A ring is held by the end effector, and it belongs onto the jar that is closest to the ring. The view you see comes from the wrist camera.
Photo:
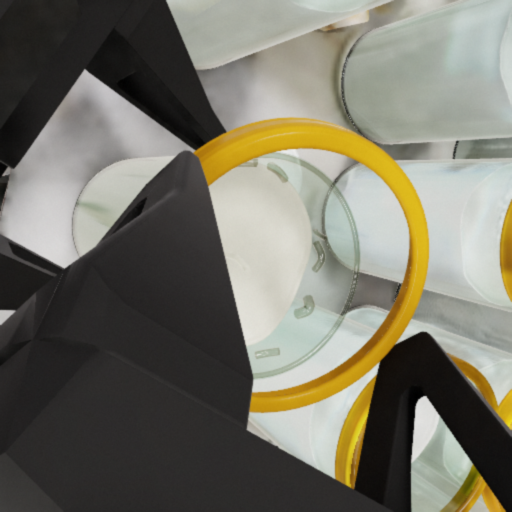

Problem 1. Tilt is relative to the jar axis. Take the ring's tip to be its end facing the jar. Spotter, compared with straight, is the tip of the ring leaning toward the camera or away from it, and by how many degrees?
Away from the camera, 4°
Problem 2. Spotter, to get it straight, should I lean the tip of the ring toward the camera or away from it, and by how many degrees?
Toward the camera, 4°
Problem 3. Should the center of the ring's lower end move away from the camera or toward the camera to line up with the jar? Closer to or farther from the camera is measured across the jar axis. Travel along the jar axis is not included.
away
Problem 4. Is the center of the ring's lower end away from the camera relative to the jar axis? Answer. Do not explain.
no
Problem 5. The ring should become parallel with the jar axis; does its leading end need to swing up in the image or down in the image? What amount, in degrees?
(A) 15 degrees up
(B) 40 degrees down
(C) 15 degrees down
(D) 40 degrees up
C
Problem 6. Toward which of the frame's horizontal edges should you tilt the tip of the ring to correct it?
Toward the bottom edge
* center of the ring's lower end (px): (281, 269)
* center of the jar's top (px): (267, 268)
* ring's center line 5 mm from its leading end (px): (288, 277)
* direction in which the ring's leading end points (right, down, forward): [-0.29, -0.36, 0.89]
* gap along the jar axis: 25.6 mm
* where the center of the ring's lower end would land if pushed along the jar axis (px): (239, 255)
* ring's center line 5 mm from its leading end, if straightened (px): (291, 272)
